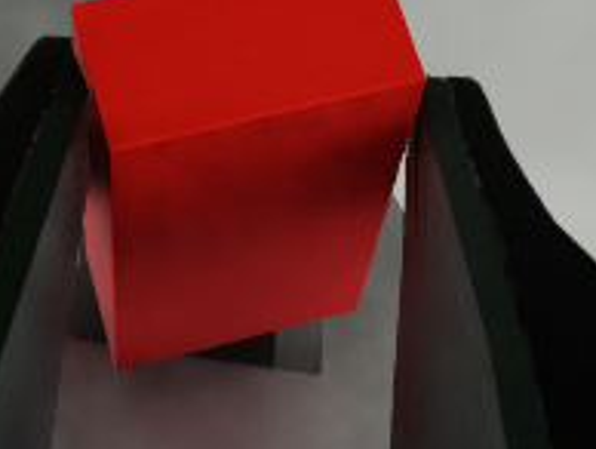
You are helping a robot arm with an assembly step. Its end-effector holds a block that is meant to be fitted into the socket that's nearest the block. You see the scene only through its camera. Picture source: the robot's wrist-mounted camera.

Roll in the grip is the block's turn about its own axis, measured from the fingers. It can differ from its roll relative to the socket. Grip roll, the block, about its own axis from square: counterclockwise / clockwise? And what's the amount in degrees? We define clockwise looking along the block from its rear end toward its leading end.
Counterclockwise, 20.3 degrees
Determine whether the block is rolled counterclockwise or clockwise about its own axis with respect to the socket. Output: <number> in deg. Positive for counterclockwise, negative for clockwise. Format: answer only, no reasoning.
+18.3
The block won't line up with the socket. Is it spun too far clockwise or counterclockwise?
It's spun 18.3° too far counterclockwise.
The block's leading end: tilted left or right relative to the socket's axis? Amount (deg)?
Right, 15.2 degrees
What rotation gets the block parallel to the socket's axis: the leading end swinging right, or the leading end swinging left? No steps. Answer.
Left
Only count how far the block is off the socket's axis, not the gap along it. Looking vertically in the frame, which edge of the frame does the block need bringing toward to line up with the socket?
The top edge
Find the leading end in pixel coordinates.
(221, 281)
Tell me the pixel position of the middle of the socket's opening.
(203, 289)
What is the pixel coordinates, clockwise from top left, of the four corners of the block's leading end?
(85, 251), (320, 194), (358, 310), (115, 373)
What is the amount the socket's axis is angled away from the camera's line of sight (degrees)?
26.5 degrees
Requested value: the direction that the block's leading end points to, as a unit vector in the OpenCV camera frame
[-0.09, 0.50, 0.86]
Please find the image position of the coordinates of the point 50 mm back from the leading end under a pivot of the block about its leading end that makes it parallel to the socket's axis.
(416, 56)
